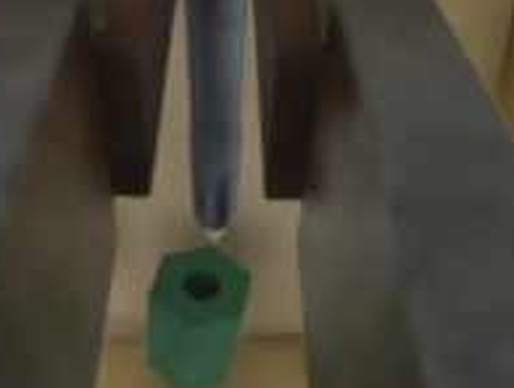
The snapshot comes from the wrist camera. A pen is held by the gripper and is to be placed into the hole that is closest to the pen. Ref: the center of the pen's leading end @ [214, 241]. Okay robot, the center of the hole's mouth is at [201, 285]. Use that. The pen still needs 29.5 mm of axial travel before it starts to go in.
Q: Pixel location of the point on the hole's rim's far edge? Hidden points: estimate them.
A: [203, 270]
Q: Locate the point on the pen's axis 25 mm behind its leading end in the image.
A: [214, 204]
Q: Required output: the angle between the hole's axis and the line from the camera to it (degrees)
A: 32°
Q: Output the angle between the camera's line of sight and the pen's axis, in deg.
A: 22°
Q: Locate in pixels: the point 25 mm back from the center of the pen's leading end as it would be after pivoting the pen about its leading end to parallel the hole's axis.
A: [223, 183]
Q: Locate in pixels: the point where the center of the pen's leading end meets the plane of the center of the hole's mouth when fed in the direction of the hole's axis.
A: [206, 294]
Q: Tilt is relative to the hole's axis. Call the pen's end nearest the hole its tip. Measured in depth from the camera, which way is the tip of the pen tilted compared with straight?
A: Away from the camera
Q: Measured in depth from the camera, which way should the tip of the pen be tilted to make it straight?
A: Toward the camera
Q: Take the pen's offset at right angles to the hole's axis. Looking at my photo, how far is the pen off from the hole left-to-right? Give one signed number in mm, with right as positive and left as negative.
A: +1.9 mm
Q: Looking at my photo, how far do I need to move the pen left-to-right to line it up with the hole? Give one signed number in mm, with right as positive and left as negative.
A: -1.9 mm
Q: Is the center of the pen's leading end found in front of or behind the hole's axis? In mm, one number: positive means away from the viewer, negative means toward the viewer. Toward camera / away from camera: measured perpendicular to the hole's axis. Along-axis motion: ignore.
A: -3.4
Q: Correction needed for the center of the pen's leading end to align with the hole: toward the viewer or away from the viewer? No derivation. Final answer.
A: away
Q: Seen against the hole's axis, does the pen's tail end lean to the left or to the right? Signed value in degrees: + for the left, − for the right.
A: 3
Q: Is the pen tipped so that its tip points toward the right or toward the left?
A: Its tip points toward the right.
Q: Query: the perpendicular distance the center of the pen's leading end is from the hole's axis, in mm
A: 3.9 mm
